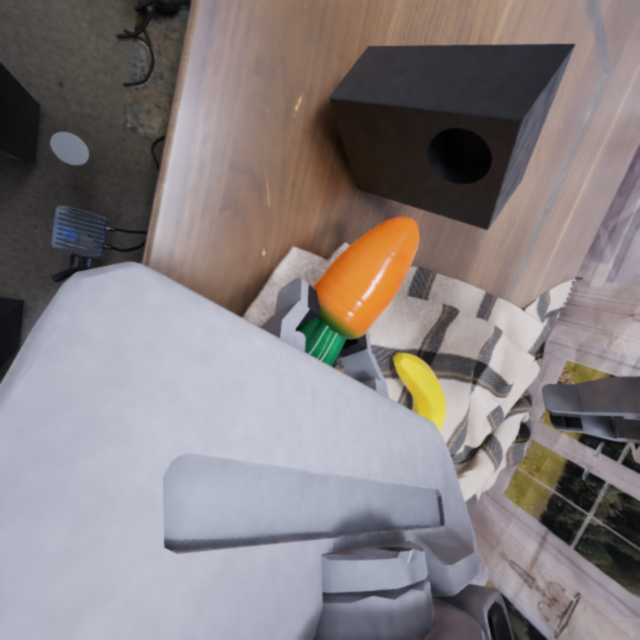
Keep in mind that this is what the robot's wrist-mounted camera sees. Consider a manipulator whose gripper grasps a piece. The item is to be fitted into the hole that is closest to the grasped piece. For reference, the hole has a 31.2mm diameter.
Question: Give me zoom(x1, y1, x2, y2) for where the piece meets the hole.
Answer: zoom(270, 80, 630, 440)
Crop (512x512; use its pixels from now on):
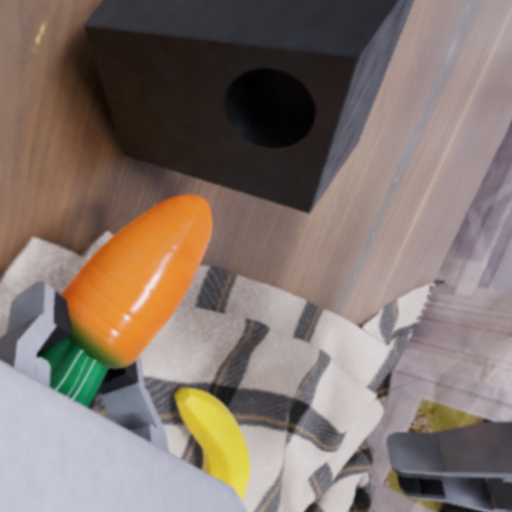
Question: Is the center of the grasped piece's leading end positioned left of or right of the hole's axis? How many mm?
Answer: Left, 0.4 mm
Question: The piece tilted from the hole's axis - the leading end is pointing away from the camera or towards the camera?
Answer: Towards
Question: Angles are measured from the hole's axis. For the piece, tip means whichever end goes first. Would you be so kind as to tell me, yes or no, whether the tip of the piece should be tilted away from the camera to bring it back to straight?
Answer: Yes
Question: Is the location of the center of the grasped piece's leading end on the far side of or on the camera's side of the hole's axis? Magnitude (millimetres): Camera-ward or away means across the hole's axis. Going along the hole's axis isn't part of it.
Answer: Far side, 14.9 mm
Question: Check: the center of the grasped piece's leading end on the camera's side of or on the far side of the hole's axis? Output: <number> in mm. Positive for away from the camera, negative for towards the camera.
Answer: 14.9
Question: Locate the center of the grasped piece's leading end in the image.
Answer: (203, 199)
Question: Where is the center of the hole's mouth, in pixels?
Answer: (266, 111)
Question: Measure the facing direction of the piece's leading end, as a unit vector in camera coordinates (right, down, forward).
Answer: [0.63, -0.77, -0.12]
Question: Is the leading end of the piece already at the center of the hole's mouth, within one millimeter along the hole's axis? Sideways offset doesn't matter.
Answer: No
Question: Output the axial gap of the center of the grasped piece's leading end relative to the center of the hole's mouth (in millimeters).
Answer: 29.7 mm
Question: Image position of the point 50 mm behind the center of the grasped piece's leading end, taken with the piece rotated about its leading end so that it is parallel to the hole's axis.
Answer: (127, 306)
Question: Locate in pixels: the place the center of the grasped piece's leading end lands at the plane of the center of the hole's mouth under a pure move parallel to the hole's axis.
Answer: (246, 138)
